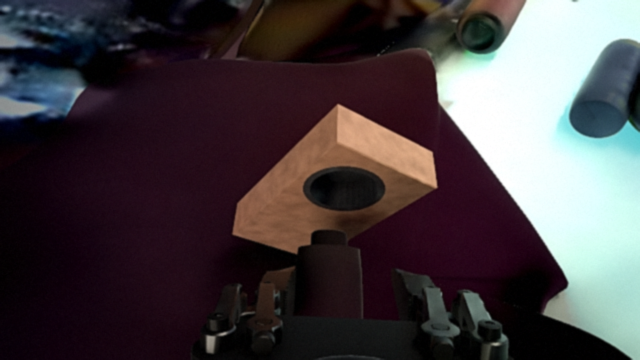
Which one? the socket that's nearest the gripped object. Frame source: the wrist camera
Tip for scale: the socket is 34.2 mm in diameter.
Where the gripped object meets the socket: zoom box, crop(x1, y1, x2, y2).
crop(250, 150, 450, 350)
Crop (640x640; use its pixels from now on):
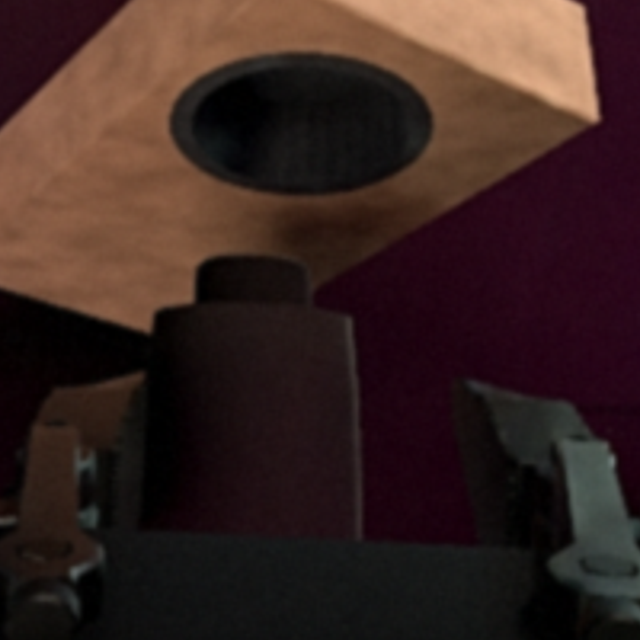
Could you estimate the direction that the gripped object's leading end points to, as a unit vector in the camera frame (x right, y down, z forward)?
[0.03, -0.96, 0.29]
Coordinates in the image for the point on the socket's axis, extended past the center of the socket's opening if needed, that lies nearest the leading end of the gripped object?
(300, 198)
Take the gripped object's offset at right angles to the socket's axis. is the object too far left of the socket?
yes
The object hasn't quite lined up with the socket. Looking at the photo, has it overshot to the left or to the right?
It has overshot to the left.
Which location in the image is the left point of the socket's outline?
(191, 127)
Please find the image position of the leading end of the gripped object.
(253, 263)
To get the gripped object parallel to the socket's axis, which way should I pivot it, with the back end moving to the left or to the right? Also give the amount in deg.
0 degrees
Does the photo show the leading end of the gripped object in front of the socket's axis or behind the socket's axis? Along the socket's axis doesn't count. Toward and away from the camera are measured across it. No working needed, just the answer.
Behind
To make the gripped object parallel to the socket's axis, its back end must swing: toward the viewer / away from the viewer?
Toward
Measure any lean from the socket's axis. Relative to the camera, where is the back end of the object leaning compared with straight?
Away from the camera
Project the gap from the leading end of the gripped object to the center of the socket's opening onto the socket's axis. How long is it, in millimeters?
12.5 mm
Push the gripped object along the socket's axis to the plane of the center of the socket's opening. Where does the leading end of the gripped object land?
(255, 197)
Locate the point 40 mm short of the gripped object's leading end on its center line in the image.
(247, 516)
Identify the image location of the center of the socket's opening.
(300, 129)
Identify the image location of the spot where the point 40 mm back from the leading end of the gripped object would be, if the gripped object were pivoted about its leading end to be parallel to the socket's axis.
(246, 503)
